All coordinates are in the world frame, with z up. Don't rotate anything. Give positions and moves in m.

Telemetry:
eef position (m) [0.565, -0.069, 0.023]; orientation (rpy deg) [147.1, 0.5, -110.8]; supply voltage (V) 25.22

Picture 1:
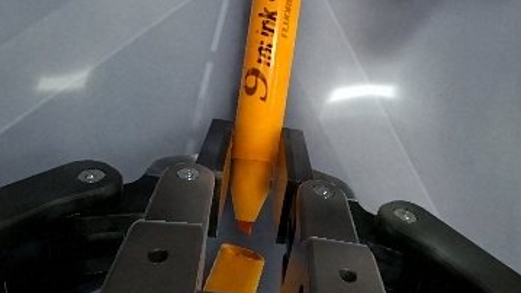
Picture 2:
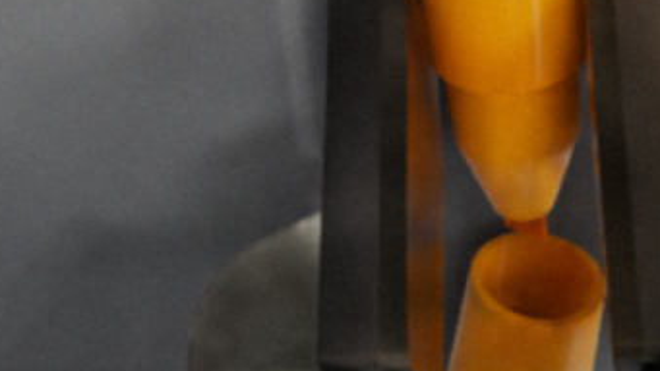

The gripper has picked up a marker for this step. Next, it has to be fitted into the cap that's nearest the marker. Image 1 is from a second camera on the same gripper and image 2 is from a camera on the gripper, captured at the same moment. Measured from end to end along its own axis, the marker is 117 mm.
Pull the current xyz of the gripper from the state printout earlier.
[0.565, -0.069, 0.023]
